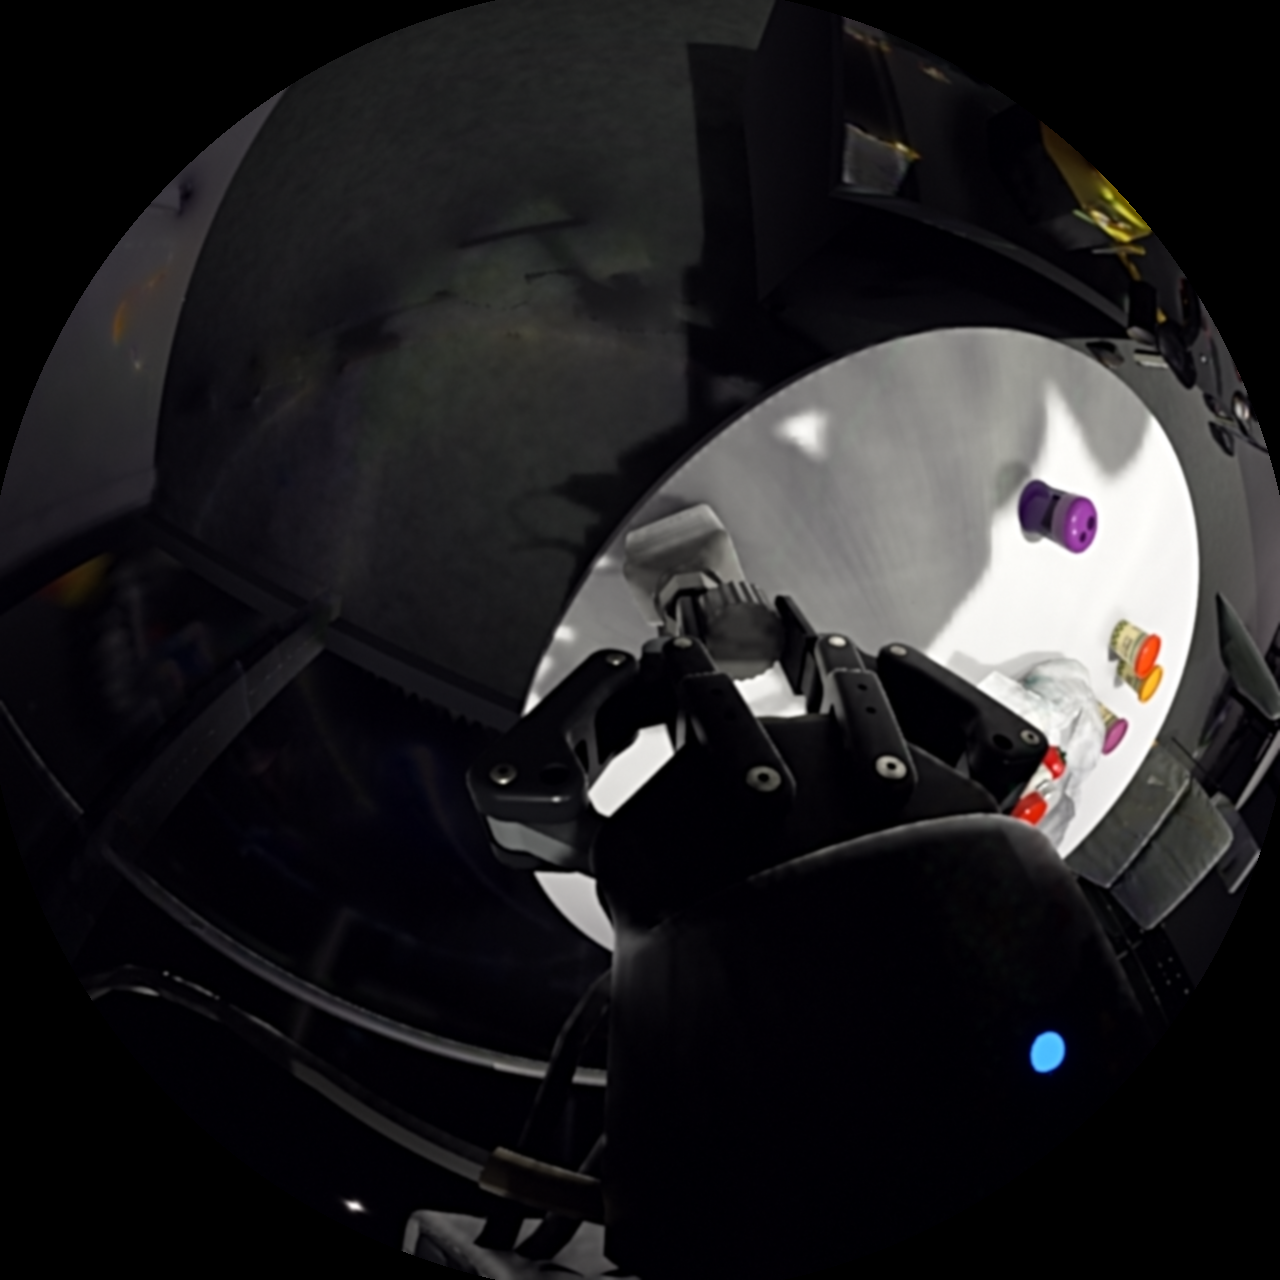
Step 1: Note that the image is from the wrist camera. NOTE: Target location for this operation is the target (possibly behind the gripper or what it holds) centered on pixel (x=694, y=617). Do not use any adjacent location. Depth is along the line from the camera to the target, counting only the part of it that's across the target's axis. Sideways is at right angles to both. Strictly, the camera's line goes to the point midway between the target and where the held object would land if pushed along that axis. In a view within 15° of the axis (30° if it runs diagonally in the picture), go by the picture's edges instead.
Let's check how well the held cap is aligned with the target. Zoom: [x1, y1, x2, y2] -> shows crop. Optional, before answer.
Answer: [620, 470, 840, 690]
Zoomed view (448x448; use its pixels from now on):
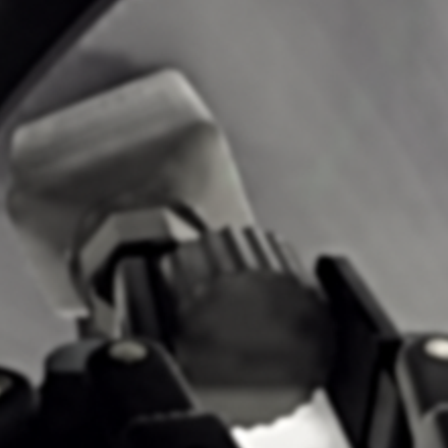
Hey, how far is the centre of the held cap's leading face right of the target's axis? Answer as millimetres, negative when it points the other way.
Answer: +13.8
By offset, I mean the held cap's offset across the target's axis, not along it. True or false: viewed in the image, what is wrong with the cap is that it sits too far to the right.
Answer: True
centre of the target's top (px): [152, 299]
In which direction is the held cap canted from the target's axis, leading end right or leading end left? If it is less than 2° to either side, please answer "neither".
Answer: neither
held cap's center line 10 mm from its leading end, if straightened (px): [240, 330]
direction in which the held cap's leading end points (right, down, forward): [0.01, -0.47, 0.88]
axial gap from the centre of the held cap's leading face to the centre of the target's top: 8.9 mm
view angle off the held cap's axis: 28°
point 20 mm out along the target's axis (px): [163, 347]
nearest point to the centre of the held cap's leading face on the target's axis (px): [157, 319]
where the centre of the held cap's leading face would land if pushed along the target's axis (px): [222, 287]
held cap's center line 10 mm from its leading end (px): [240, 331]
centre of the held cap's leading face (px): [230, 306]
